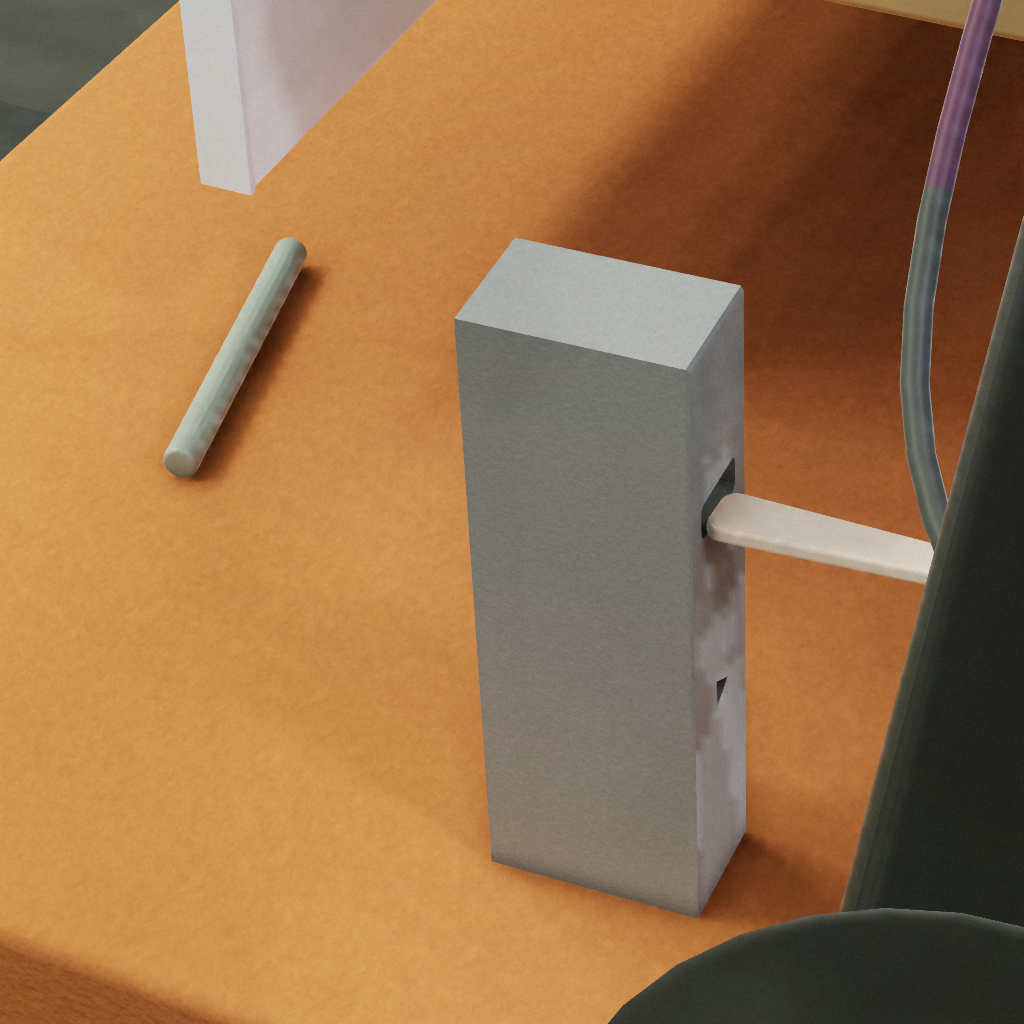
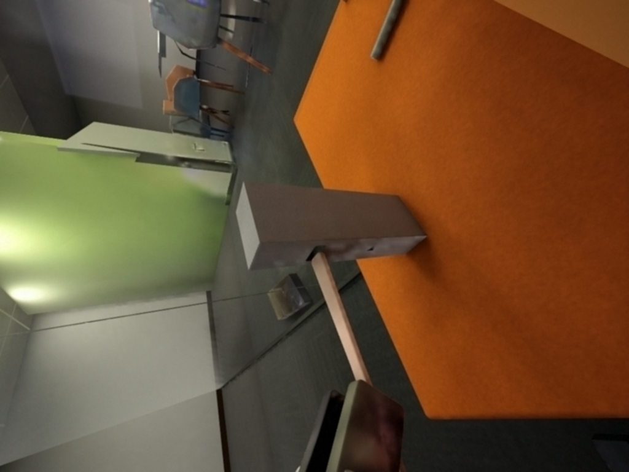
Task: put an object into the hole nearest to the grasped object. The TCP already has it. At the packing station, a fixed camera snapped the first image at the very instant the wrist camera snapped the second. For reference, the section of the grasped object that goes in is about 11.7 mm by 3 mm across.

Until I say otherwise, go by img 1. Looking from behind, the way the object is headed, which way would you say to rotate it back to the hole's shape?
Counterclockwise.
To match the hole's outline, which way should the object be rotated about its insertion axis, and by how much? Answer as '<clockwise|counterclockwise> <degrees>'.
counterclockwise 3
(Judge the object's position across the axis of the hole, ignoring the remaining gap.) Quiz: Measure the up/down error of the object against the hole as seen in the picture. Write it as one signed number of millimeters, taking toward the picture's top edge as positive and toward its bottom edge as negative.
-2.8 mm
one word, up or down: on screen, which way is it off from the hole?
down
